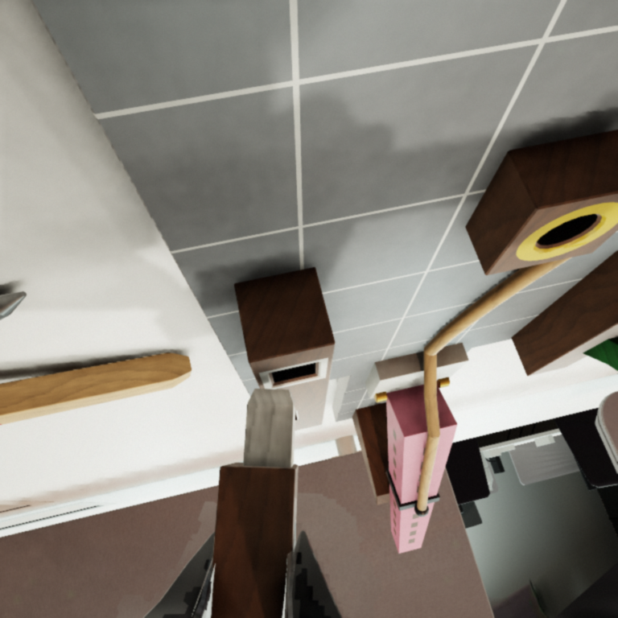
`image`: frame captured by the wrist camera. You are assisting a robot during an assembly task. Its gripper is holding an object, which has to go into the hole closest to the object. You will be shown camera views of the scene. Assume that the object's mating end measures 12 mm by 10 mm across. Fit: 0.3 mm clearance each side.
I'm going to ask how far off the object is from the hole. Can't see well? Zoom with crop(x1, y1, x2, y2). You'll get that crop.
crop(120, 318, 420, 618)
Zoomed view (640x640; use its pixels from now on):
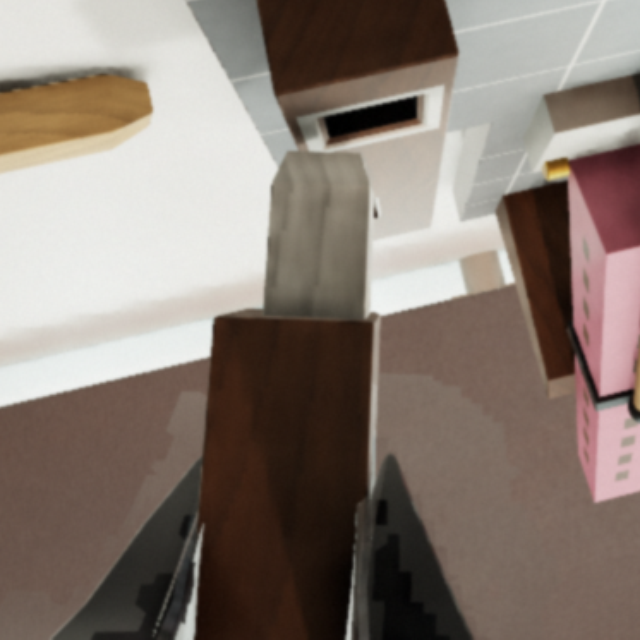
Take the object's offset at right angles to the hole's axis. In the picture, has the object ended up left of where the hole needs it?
Yes
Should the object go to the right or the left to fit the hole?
It should go to the right.
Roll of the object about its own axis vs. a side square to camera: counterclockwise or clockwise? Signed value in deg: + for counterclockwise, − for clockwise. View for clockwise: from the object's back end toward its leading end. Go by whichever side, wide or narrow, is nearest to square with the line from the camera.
5
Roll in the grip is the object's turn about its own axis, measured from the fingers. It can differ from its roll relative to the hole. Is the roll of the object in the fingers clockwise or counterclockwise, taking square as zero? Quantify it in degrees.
0°
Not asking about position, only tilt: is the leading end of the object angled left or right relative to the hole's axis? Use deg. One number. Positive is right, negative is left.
15
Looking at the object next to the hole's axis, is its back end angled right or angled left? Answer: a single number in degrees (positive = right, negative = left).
-15
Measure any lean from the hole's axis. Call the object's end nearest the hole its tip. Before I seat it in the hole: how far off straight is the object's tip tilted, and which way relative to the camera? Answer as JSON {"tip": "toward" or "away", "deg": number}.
{"tip": "toward", "deg": 7}
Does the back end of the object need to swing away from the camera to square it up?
No
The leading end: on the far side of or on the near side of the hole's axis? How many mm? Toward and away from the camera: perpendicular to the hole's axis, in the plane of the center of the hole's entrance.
near side, 3 mm
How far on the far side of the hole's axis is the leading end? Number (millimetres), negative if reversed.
-3
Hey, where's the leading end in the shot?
(327, 156)
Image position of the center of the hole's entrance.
(373, 122)
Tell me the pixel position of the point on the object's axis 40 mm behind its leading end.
(305, 578)
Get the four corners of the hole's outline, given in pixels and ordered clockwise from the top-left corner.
(318, 118), (424, 95), (422, 126), (327, 148)
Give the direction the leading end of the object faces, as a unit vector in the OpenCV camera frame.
[0.03, -0.96, 0.28]
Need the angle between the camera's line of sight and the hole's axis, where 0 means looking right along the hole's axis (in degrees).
76°
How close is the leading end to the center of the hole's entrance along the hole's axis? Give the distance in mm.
3 mm
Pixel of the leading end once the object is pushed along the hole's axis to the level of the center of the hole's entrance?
(321, 127)
